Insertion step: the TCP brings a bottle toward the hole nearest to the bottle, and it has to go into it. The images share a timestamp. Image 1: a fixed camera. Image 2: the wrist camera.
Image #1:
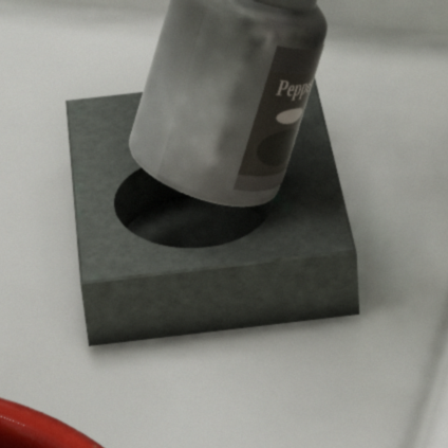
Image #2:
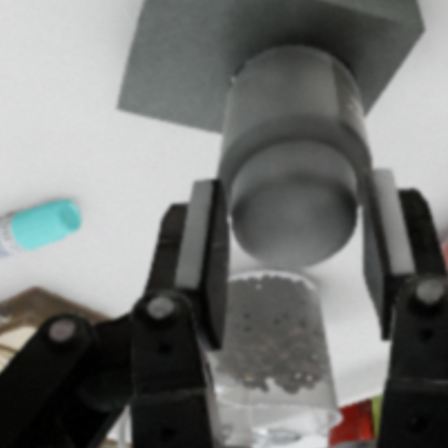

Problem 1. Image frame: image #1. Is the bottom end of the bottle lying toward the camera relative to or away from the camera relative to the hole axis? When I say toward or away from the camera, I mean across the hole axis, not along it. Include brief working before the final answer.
Image #1: leading end at [201, 171], hole at [193, 200]
Image #2: leading end at [293, 101], hole at [293, 90]
Let g be the gap along the axis, d the offset away from image #1's camera, and s the offset to the right in image #1
s ≈ 2.8 mm
In image #1 it looks 7.4 mm out along the axis: 0.81 g + 0.58 d = 7.4
In image #2 it looks -0.4 mm across the axis (right is positive): -0.91 d + 0.42 s = -0.4
Solving: g = 7.9 mm, d = 1.7 mm
So: Away
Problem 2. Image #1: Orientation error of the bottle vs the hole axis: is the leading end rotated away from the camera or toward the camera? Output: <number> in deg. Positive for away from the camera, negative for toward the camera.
-11
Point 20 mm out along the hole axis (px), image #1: [188, 139]
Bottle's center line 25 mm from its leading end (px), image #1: [228, 89]
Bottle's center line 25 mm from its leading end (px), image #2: [293, 134]
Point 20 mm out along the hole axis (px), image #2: [295, 135]
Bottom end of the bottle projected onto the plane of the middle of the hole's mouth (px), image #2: [292, 84]
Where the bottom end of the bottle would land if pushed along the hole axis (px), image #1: [203, 195]
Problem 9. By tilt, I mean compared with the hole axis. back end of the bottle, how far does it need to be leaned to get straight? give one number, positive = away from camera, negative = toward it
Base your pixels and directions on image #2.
+24°
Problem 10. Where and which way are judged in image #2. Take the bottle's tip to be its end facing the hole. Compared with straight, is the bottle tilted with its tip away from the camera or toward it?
It's tilted with its tip away from the camera.
